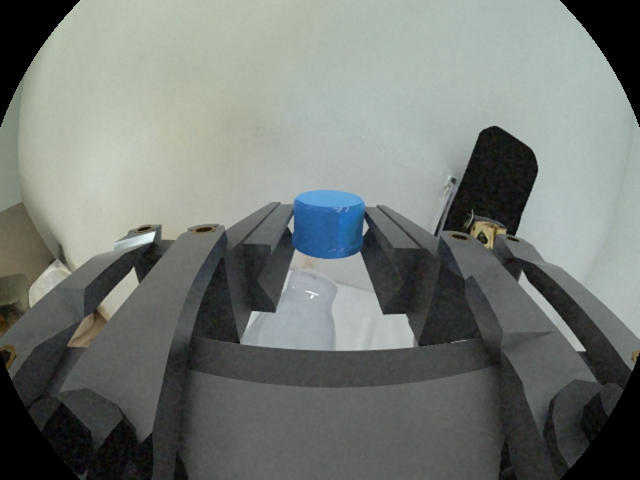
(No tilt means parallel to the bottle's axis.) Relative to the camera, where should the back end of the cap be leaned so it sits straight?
Away from the camera
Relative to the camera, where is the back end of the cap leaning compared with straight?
Toward the camera
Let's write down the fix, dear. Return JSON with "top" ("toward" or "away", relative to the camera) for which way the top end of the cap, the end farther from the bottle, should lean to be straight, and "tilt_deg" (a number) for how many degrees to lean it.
{"top": "away", "tilt_deg": 3}
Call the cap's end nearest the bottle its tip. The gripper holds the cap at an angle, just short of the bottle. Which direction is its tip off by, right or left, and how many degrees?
Right, 15 degrees
